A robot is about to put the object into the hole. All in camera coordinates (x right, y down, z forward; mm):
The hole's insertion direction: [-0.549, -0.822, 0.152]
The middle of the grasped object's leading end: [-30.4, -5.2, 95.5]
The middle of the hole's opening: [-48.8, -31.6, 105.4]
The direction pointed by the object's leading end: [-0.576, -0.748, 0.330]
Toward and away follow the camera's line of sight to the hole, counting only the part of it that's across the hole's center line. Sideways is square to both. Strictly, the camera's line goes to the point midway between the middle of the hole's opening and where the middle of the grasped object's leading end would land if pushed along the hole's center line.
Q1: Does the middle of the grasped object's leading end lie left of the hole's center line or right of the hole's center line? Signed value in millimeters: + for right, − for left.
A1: -0.6
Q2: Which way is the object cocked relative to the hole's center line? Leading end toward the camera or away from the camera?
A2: Away
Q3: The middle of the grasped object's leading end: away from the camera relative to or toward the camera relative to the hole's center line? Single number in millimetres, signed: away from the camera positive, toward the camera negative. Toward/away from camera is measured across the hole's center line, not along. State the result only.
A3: -4.9
